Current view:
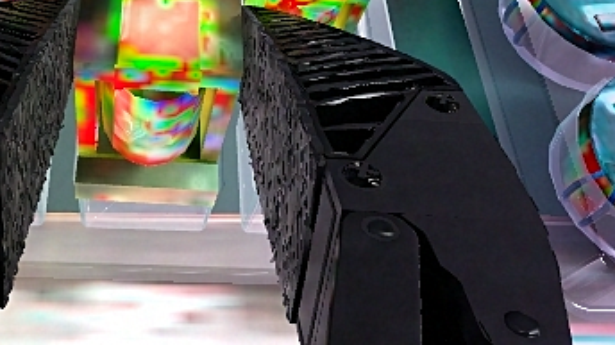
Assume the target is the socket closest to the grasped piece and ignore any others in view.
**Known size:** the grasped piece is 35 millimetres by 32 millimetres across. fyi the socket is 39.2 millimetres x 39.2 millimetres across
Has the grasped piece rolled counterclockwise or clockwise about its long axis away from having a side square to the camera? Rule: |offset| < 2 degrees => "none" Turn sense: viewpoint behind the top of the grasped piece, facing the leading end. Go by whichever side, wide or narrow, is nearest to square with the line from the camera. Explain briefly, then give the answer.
Across its leading end, its midline runs from [95, 140] to [198, 146]
Square to the camera, that would run from [95, 138] to [198, 149]
So it's rolled about 3° counterclockwise
=> Counterclockwise
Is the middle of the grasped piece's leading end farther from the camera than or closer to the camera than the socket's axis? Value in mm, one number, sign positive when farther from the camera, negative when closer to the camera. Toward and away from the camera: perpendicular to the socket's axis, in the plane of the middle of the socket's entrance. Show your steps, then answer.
Leading end at [147, 143], socket at [150, 125]
Gap along the axis ≈ 18.5 mm
Pushed straight in, it lands at [143, 174]
Its miss has a component of 49.2 px closer to the camera
Scale that way ≈ 3.3 px/mm
Offset = 49.2 / 3.3 = 14.9 mm
=> -14.9
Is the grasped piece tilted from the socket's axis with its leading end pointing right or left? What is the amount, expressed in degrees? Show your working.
Leading end at [147, 143]
50 mm back along its center line: [159, 30]
If it were straight, that would be at [159, 30]
The difference has a component of 0.1 px left
At about 5.09 px/mm, that's 0.1 / 5.09 = 0.0 mm
Its top leans asin(0.0 / 50) = 0° that way
=> 0 degrees
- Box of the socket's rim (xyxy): [72, 61, 223, 195]
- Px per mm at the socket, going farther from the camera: 3.2
